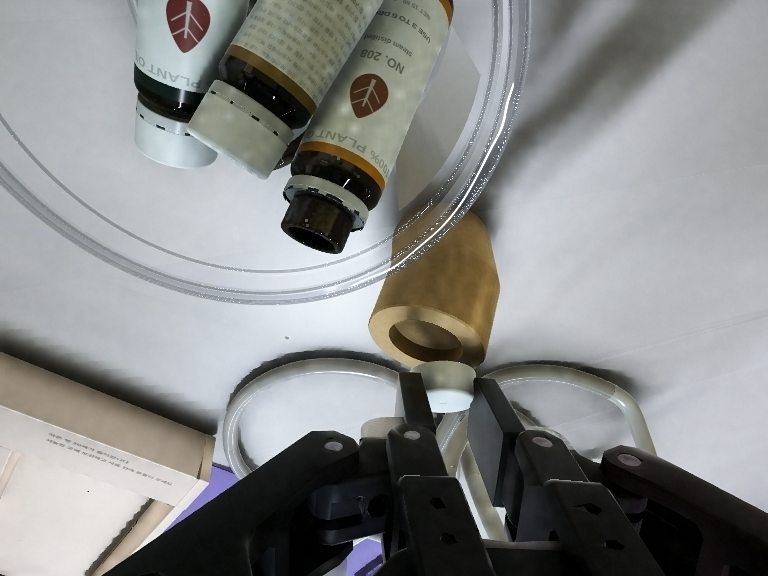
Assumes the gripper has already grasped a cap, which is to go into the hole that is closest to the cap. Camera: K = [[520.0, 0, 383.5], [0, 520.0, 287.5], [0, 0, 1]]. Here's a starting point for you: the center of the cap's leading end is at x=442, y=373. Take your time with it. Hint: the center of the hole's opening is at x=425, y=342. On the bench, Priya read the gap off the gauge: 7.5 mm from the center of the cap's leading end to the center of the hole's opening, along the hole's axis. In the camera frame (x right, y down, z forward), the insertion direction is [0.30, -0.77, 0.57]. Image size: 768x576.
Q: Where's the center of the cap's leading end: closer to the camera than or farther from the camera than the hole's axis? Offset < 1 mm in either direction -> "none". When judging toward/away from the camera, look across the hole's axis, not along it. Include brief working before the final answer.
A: Leading end at x=442, y=373, hole at x=425, y=342
Gap along the axis ≈ 7.5 mm
Pushed straight in, it lands at x=447, y=354
Its miss has a component of 5.1 px farther from the camera
Scale that way ≈ 1.48 px/mm
Offset = 5.1 / 1.48 = 3.4 mm
Answer: farther
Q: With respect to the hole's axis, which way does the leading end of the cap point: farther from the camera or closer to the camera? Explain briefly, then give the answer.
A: Leading end at x=442, y=373
10 mm back along its center line: x=443, y=402
If it were straight, that would be at x=435, y=400
The difference has a component of 0.9 px farther from the camera
At about 1.32 px/mm, that's 0.9 / 1.32 = 0.7 mm
Its rear end leans asin(0.7 / 10) = 4° that way, so its leading end points closer to the camera
Answer: closer
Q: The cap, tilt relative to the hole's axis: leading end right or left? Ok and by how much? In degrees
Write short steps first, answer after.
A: Leading end at x=442, y=373
10 mm back along its center line: x=443, y=402
If it were straight, that would be at x=435, y=400
The difference has a component of 8.3 px right
At about 3.12 px/mm, that's 8.3 / 3.12 = 2.7 mm
Its rear end leans asin(2.7 / 10) = 16° that way, so its leading end points left
Answer: left, 16 deg
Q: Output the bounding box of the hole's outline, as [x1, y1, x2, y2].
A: [388, 319, 463, 363]
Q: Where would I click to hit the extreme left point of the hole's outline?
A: x=388, y=332
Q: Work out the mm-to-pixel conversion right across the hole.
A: 3.0
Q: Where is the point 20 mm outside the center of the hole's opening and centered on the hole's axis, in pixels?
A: x=409, y=394
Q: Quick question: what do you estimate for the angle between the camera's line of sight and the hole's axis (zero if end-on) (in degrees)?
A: 60 deg
